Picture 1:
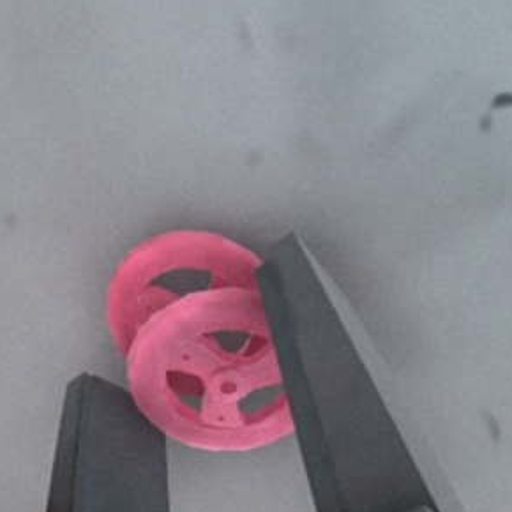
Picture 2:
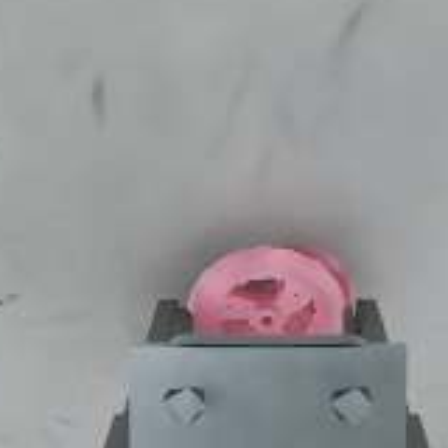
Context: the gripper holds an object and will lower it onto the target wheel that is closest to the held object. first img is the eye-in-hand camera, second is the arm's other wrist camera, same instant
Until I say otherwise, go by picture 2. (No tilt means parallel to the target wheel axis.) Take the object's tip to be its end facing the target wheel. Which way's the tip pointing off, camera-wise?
Away from the camera.

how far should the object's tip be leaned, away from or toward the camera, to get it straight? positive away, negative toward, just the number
-11°

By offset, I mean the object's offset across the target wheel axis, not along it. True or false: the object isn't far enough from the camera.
True

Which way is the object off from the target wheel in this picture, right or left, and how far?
Left, 2 mm

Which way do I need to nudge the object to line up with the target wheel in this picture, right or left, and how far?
Right, 2 mm

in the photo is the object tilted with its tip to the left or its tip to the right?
right

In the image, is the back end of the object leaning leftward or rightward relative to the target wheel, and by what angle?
Leftward, 3°

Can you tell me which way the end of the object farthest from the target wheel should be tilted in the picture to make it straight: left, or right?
Right
